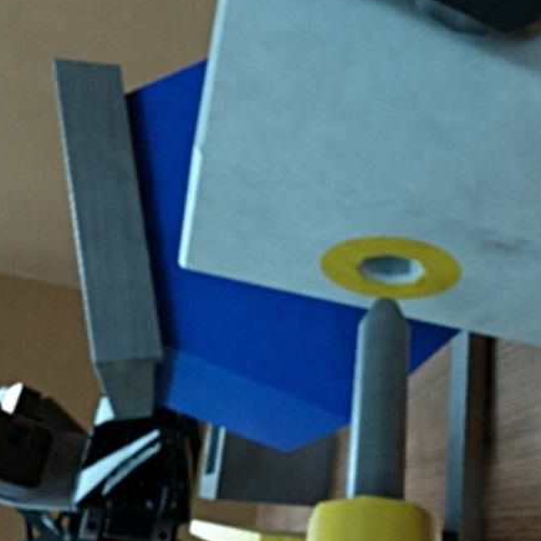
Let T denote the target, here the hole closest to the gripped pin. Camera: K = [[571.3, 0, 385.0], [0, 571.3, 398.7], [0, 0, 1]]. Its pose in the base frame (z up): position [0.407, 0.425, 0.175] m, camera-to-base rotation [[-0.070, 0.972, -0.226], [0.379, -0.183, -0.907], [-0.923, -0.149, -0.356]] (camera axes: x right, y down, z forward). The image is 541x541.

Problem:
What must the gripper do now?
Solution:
Tilt the gripped pin's back end 18° farther from the camera, pivoting on its leading end. Shift the gripped pin 9 mm farther from the camera. Then push it straight in.
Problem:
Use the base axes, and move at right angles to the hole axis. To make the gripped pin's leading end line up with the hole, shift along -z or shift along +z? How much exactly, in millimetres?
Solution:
-z, 4 mm
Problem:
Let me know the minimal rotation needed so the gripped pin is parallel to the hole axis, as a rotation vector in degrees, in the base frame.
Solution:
[0, 5, -17]
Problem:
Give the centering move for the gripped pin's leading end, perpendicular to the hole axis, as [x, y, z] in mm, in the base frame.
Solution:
[0.0, -8.6, -3.7]
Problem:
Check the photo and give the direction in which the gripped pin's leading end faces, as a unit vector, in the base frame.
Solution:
[-0.95, -0.29, -0.09]
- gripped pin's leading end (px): (385, 304)
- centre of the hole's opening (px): (390, 271)
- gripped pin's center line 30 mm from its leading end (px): (376, 474)
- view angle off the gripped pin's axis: 50°
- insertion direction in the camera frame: [0.07, -0.97, 0.23]
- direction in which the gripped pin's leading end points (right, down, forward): [0.04, -0.86, 0.51]
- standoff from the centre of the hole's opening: 10 mm
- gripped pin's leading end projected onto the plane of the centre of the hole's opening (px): (390, 246)
